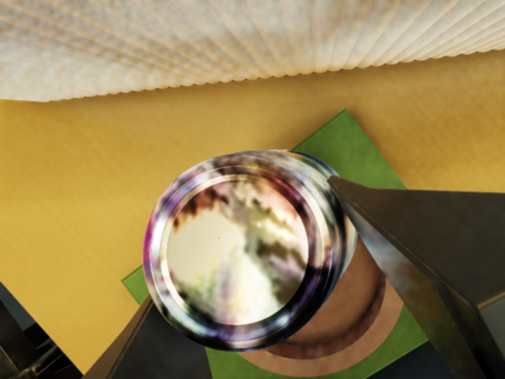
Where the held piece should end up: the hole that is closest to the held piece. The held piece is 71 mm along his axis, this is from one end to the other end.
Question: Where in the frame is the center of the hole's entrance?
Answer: [301, 283]
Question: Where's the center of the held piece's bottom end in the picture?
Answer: [275, 228]
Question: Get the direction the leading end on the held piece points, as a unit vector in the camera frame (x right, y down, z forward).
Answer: [0.21, 0.02, 0.98]
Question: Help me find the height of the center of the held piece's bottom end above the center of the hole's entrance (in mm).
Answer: 8.7
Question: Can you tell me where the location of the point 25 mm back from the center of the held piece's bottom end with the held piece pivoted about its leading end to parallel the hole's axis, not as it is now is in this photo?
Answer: [268, 244]
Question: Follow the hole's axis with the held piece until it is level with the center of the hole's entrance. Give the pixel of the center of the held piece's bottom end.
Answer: [277, 224]
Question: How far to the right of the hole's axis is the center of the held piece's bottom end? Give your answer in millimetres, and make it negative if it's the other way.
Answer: -15.2
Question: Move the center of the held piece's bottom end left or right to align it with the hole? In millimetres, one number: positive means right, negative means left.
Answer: 15.2
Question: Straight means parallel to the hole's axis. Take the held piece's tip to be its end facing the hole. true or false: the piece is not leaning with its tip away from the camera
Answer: false
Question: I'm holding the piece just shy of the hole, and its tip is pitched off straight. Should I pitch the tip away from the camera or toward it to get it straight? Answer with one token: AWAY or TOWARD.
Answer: TOWARD
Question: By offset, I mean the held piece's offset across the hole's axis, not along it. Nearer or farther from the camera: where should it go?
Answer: farther
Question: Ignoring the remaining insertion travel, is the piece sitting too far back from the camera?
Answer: No.
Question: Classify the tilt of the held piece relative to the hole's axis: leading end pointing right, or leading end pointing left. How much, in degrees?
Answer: 5 degrees right
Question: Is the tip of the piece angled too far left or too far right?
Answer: Too far right
